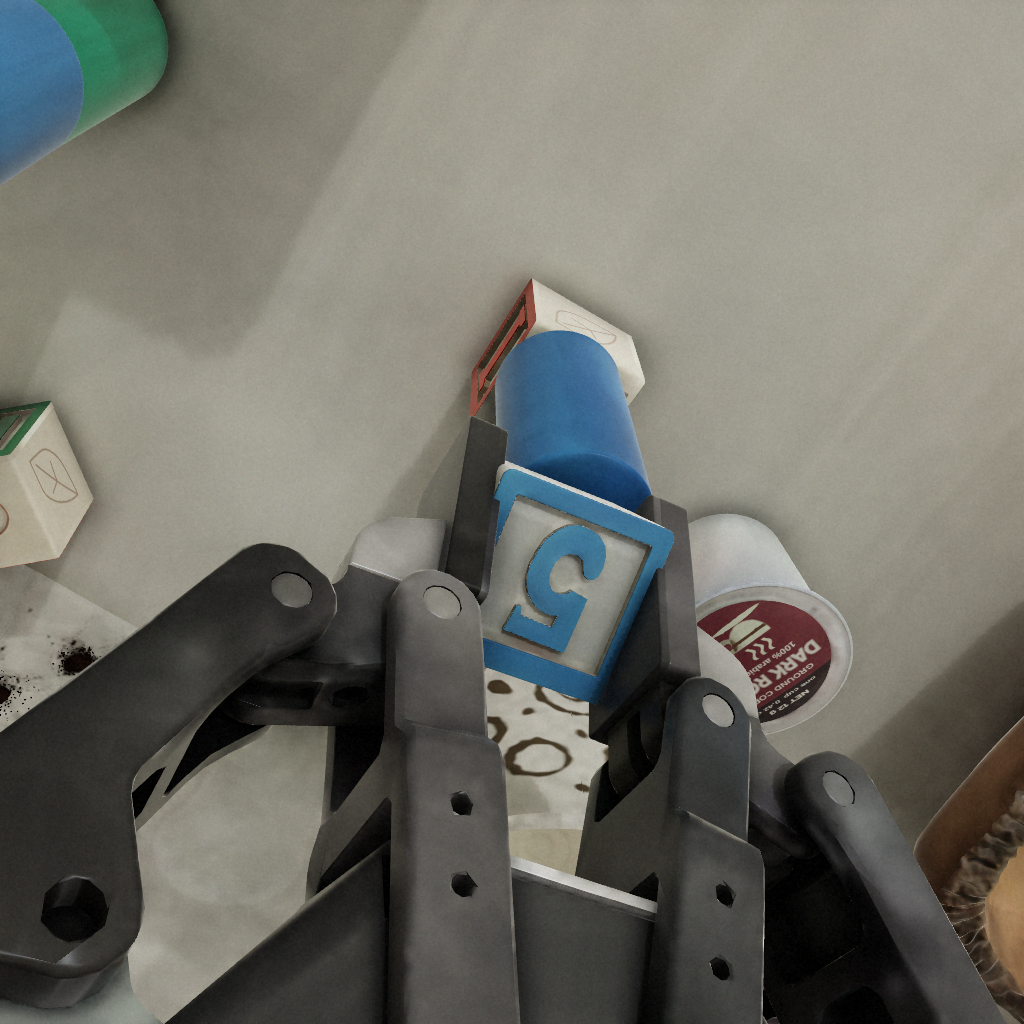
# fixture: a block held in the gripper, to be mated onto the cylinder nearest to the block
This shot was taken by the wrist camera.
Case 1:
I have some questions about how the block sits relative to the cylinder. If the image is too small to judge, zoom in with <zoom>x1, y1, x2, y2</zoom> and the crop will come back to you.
<zoom>250, 320, 690, 760</zoom>
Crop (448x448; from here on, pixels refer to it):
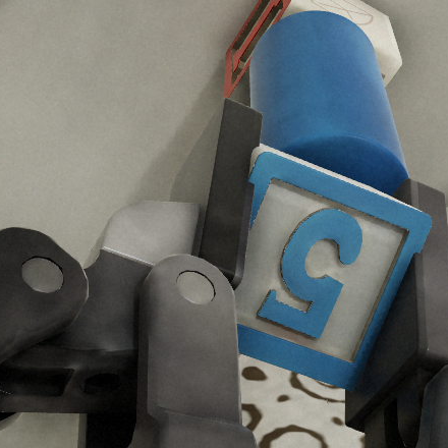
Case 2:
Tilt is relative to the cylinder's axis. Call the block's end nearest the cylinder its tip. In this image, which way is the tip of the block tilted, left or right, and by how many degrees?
Left, 12 degrees
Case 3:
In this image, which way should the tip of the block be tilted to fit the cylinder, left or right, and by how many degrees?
Right, 12 degrees
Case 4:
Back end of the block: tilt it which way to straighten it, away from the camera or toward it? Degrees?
Away from the camera, 20°
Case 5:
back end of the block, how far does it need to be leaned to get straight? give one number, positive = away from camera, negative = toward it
+20°
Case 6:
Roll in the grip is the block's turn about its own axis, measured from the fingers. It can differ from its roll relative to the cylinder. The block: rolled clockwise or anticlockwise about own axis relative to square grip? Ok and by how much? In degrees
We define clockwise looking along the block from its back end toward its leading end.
Anticlockwise, 1°
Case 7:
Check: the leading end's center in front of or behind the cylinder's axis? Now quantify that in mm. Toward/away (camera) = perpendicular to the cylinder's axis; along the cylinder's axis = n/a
Behind, 0.4 mm
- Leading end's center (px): [271, 238]
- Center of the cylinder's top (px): [333, 204]
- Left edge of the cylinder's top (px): [252, 212]
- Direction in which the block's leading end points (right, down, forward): [-0.20, -0.16, 0.97]
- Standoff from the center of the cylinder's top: 8.7 mm
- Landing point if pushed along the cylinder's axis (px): [269, 212]
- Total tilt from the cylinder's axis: 23°
